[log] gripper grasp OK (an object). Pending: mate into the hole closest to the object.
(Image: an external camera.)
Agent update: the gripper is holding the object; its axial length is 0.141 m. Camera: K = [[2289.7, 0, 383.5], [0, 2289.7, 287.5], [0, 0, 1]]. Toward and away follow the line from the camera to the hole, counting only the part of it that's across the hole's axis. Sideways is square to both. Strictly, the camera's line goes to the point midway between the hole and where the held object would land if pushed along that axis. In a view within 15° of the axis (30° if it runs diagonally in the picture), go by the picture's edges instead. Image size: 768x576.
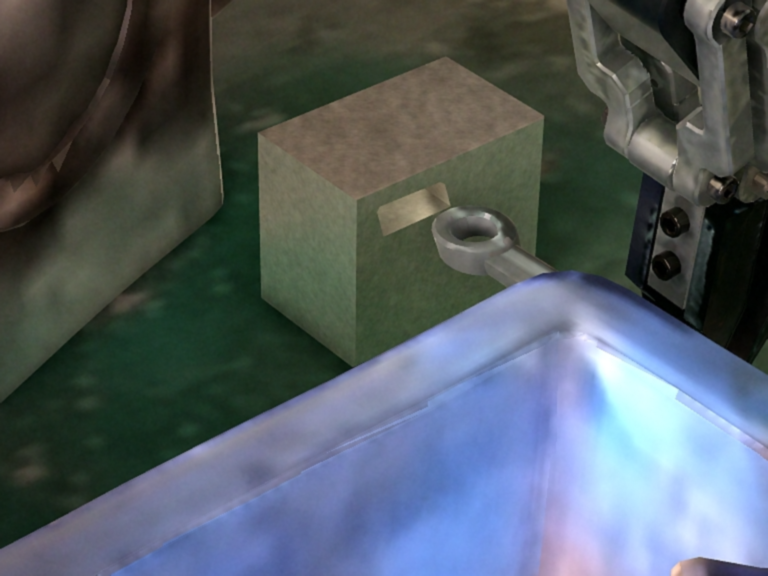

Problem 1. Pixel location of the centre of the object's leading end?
(447, 219)
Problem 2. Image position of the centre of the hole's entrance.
(414, 207)
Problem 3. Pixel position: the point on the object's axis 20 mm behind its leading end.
(511, 260)
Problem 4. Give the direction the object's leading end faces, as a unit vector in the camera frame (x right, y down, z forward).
[-0.65, -0.46, 0.60]
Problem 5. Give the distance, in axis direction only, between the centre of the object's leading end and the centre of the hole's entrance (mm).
14 mm
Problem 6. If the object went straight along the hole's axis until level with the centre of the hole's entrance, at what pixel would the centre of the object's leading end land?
(406, 191)
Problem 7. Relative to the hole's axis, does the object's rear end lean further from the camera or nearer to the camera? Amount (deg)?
Further, 1°
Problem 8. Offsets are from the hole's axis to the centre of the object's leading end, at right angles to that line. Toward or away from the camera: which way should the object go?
Away from the camera
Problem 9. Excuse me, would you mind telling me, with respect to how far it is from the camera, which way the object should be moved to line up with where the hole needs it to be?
Farther from the camera
